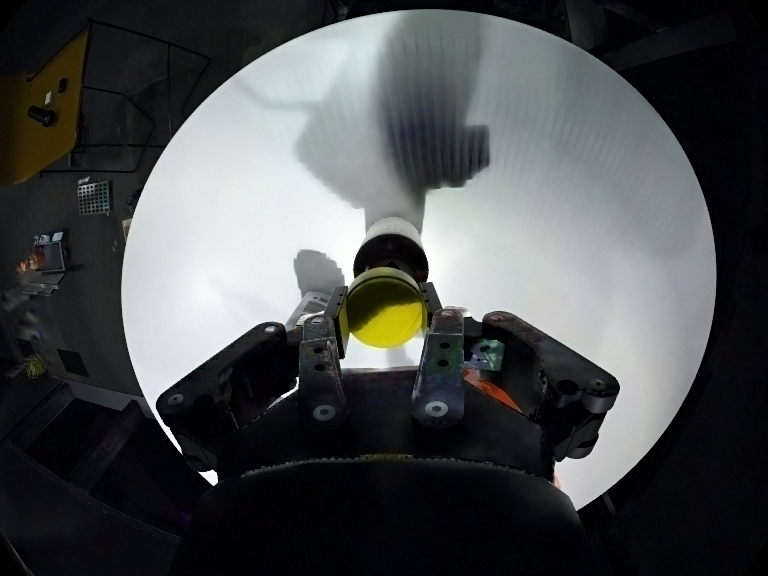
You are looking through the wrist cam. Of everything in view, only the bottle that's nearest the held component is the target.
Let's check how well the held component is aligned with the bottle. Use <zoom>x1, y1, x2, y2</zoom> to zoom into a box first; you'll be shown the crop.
<zoom>320, 220, 470, 370</zoom>
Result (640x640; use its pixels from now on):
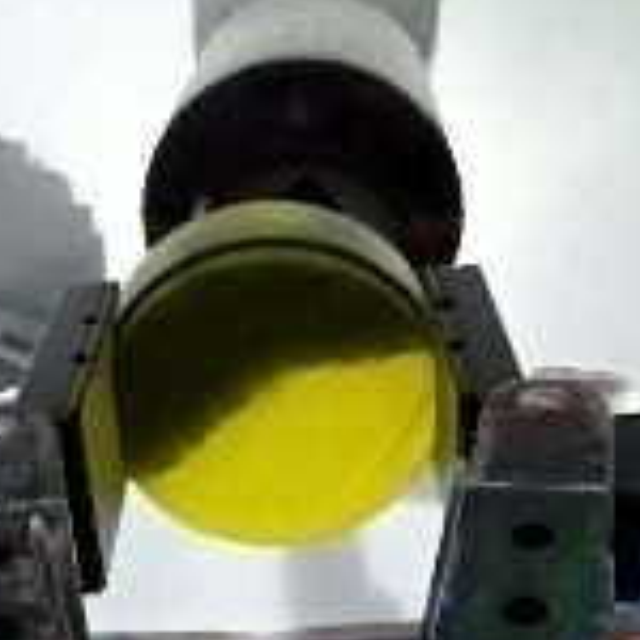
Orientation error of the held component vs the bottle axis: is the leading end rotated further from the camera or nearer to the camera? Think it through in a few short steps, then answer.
If it were straight, the held component would be seen about 24° from end-on
It's seen about 30° from end-on
Its rear end leans 30 - 24 = 6° further from the camera, so its leading end points nearer to the camera
So: nearer
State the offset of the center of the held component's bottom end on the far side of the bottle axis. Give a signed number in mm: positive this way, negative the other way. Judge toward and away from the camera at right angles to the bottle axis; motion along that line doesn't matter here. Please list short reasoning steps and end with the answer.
Leading end at (272, 350), bottle at (298, 277)
Gap along the axis ≈ 19.1 mm
Pushed straight on, it lands at (278, 293)
Its miss has a component of 17.6 px further from the camera
Scale that way ≈ 6.92 px/mm
Offset = 17.6 / 6.92 = 2.5 mm
So: 2.5
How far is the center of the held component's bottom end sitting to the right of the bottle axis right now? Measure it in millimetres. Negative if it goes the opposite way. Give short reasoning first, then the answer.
Leading end at (272, 350), bottle at (298, 277)
Gap along the axis ≈ 19.1 mm
Pushed straight on, it lands at (278, 293)
Its miss has a component of 18.7 px to the left
Scale that way ≈ 7.42 px/mm
Offset = 18.7 / 7.42 = 2.5 mm
So: -2.5
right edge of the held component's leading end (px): (432, 358)
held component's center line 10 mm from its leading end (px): (273, 393)
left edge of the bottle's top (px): (181, 267)
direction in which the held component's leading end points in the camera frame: [-0.02, -0.46, 0.89]
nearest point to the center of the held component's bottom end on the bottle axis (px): (294, 332)
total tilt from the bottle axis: 7°
